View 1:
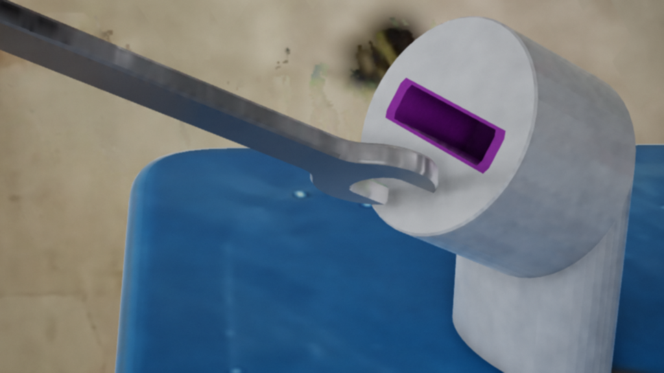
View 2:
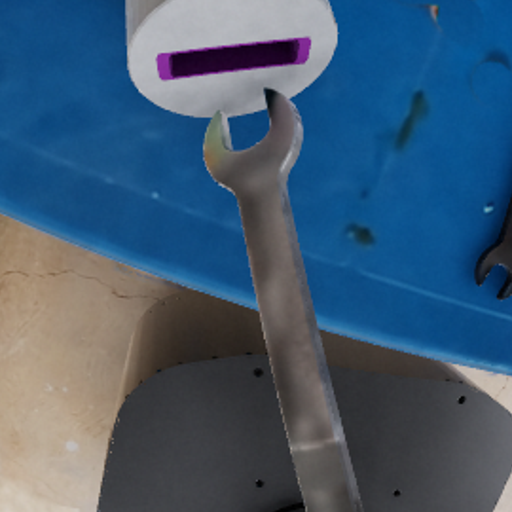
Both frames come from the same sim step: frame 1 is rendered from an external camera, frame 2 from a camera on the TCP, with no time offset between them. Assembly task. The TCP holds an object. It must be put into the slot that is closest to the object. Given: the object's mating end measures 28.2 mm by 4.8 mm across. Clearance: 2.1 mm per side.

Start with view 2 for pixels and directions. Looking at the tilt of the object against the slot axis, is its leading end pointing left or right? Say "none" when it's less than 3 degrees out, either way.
none
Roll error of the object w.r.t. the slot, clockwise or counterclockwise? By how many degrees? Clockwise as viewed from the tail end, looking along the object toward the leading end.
Counterclockwise, 33 degrees
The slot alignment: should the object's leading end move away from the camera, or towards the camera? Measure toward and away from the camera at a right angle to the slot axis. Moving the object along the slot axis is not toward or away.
Towards
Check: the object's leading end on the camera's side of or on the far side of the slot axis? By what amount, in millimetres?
Far side, 16.6 mm
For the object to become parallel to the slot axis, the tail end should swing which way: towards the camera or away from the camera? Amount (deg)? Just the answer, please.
Towards, 1 degree
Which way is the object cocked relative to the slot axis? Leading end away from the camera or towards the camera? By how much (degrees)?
Towards, 1 degree
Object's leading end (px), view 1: (411, 189)
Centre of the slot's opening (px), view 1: (443, 124)
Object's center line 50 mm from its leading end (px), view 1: (247, 123)
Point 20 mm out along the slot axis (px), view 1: (384, 95)
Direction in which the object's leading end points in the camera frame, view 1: [0.71, 0.27, 0.65]
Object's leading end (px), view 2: (244, 101)
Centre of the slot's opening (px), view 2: (234, 58)
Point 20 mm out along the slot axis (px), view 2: (248, 125)
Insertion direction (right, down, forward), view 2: [-0.25, -0.86, 0.44]
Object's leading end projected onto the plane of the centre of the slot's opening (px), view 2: (243, 95)
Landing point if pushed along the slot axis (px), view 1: (416, 191)
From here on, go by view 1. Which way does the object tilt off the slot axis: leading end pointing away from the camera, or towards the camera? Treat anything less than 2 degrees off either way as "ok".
ok
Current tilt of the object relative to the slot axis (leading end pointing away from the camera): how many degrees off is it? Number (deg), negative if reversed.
-1
